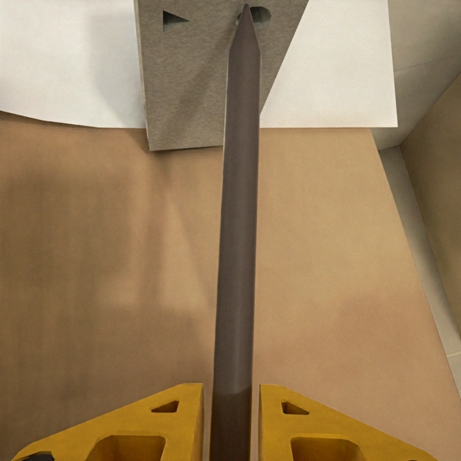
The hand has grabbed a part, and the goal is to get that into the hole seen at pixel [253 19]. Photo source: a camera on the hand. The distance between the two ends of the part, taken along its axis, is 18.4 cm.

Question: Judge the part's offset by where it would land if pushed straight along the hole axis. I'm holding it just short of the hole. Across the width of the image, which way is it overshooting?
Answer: To the left.

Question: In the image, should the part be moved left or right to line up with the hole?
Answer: Right

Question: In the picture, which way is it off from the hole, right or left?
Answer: left

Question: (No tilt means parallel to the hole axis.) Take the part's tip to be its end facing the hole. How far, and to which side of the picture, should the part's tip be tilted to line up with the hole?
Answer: 11° to the left

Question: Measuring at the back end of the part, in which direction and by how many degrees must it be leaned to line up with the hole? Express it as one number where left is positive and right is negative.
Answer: -11°

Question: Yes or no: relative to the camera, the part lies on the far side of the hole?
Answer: No

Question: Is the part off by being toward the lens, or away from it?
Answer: Toward the lens, 8.4 mm.

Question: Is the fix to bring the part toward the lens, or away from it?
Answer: Away from the lens, 8.4 mm.
